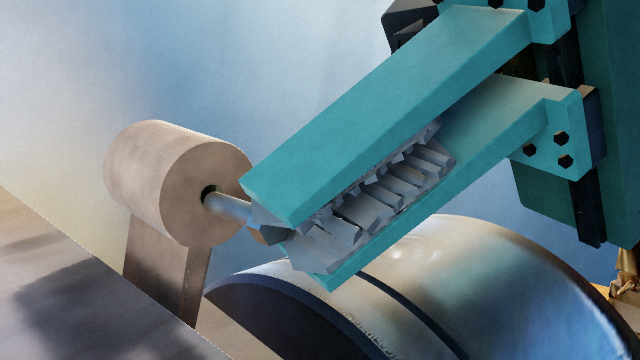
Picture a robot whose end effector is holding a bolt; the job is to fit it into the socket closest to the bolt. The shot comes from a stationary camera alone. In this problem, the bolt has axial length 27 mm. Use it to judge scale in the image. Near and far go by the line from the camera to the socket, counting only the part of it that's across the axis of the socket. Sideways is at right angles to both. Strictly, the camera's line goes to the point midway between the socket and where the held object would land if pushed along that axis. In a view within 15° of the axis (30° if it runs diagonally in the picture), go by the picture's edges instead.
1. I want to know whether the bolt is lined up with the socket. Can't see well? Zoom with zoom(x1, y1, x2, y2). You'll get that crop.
zoom(150, 140, 270, 260)
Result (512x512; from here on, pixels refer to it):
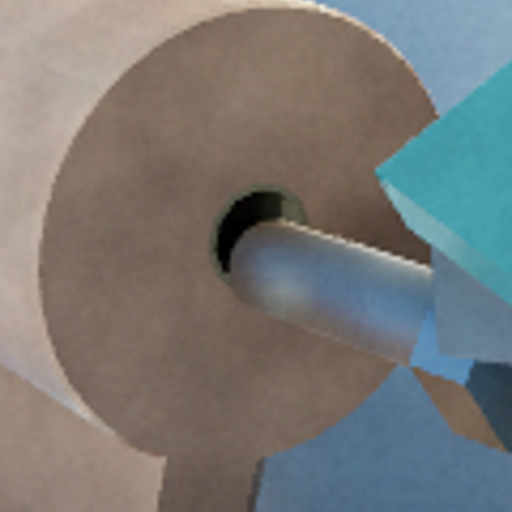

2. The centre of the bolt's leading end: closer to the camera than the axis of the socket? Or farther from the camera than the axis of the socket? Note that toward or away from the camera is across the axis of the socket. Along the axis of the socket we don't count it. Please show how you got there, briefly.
Leading end at (267, 265), socket at (259, 238)
Gap along the axis ≈ 5.8 mm
Pushed straight in, it lands at (222, 242)
Its miss has a component of 31.1 px closer to the camera
Scale that way ≈ 12.77 px/mm
Offset = 31.1 / 12.77 = 2.4 mm
=> closer

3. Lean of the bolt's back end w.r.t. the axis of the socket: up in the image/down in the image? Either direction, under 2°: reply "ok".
up

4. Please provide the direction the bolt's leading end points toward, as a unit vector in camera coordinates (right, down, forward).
[-0.70, -0.17, 0.69]

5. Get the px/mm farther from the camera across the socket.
12.6
